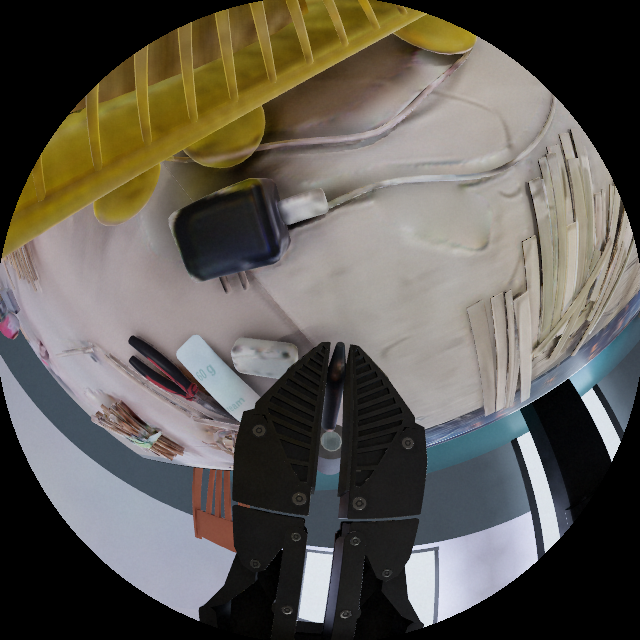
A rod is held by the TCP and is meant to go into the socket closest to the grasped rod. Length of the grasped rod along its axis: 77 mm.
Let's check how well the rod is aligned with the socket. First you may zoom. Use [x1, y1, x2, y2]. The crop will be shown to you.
[290, 380, 390, 480]
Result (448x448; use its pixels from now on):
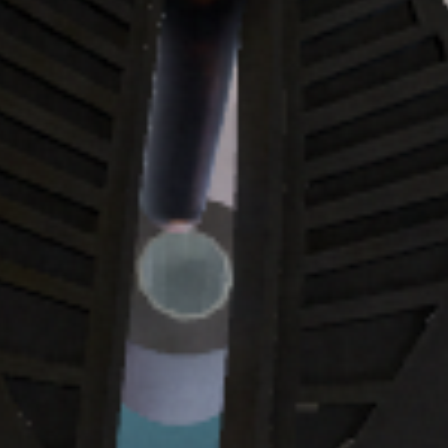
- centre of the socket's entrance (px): (184, 272)
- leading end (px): (171, 205)
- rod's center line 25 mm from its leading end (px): (185, 120)
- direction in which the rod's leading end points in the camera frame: [-0.05, 0.82, 0.56]
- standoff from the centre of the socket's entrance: 21.6 mm
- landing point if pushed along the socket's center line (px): (168, 261)

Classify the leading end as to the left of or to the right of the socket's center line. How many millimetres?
2.9 mm left

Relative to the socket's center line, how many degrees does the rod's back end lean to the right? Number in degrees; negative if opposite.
3

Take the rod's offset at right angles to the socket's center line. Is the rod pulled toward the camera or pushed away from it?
pushed

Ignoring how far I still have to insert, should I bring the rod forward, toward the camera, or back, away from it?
I should bring it forward.

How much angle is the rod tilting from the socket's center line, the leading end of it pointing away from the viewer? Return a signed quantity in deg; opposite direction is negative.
-1

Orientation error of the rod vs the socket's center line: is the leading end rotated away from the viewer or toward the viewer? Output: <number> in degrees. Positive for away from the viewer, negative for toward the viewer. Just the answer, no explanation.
-1
